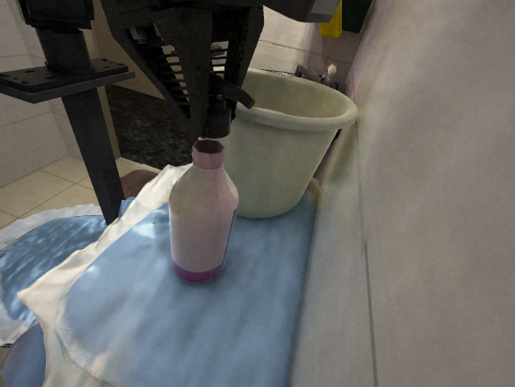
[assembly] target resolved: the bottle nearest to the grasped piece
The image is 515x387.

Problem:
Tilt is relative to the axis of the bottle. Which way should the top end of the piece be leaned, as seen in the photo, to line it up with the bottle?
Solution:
Right
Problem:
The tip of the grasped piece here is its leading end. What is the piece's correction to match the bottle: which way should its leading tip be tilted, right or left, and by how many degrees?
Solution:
Left, 2 degrees
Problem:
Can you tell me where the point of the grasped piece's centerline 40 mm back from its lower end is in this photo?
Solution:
(211, 76)
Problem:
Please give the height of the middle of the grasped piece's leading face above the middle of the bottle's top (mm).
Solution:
11.2 mm
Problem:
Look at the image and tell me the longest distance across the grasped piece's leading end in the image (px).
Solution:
39 px
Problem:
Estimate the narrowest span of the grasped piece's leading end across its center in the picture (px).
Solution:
17 px
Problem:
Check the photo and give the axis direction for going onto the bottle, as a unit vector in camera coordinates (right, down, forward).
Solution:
[-0.17, 0.76, 0.63]
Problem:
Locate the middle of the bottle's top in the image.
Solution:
(208, 146)
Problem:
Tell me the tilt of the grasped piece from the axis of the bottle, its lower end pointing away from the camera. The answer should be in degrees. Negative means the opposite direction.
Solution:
1
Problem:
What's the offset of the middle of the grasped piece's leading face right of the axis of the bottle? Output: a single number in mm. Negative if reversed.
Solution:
1.2
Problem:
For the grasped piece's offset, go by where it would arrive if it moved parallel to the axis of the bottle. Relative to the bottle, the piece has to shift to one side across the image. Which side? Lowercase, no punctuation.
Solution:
left
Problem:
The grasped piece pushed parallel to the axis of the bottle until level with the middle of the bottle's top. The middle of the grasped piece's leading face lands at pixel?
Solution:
(210, 142)
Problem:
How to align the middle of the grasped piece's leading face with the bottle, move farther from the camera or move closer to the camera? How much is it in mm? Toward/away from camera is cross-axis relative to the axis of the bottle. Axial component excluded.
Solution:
Closer, 7.0 mm
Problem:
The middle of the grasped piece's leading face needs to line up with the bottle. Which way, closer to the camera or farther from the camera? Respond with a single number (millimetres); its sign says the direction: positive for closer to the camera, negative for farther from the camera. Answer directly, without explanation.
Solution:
7.0
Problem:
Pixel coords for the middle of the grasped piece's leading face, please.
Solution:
(211, 129)
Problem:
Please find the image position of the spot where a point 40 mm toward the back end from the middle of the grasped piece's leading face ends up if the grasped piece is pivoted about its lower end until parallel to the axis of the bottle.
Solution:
(213, 76)
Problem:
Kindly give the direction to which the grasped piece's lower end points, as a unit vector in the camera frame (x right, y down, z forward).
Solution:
[-0.13, 0.75, 0.65]
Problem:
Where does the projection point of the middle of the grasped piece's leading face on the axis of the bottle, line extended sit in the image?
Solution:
(209, 133)
